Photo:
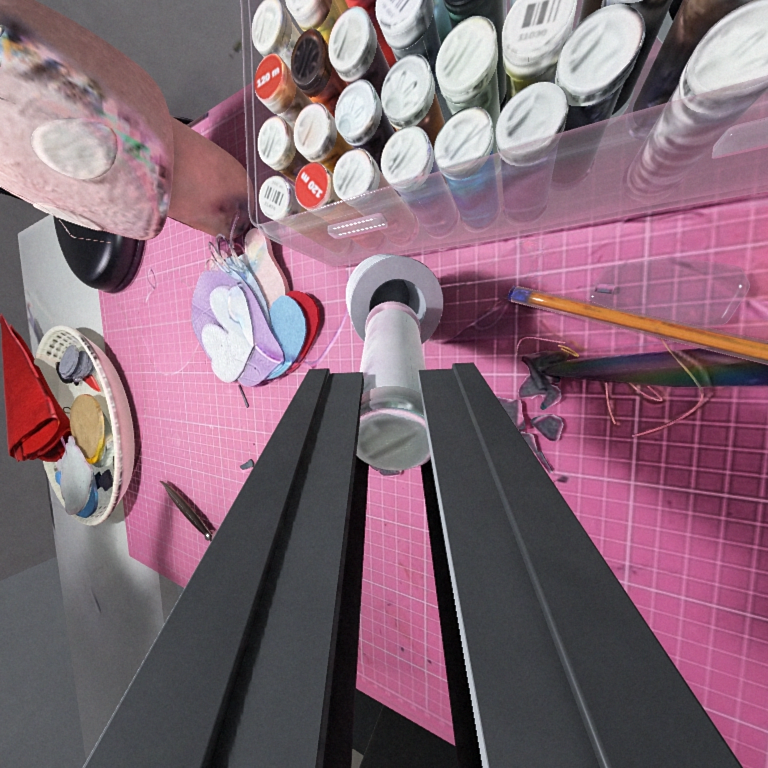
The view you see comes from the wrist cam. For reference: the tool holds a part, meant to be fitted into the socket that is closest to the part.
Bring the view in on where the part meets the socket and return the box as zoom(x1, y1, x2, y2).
zoom(290, 220, 580, 510)
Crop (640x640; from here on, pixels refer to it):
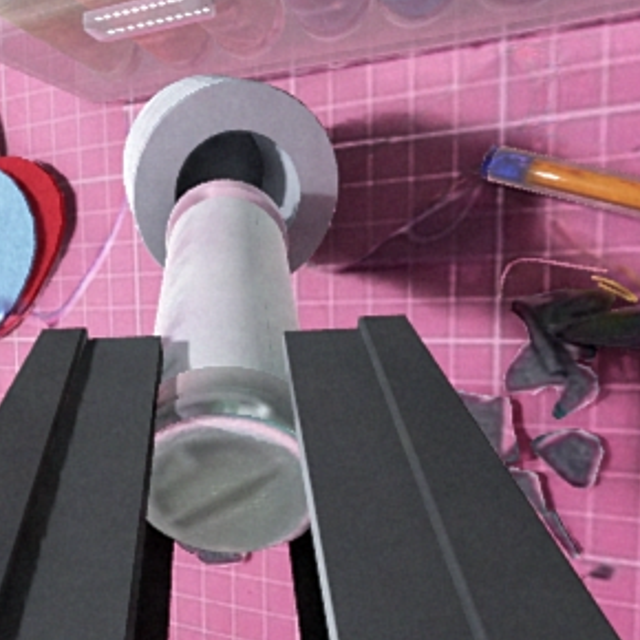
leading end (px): (226, 236)
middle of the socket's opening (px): (238, 196)
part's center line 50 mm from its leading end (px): (222, 439)
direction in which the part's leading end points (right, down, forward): [0.03, -0.57, 0.82]
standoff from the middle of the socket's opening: 4.5 mm
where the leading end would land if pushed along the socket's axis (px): (221, 229)
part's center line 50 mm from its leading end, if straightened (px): (332, 377)
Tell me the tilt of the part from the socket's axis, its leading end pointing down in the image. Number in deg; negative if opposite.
-8
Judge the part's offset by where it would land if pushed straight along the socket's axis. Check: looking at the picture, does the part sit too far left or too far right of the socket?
Too far left
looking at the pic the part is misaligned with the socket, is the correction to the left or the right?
to the right
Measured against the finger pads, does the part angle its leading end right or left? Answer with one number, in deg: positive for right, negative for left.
+2
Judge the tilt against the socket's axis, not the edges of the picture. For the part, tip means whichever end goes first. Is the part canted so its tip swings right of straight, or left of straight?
Right
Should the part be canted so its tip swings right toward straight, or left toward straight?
Left
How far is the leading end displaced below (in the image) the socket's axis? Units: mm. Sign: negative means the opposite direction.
+5.4
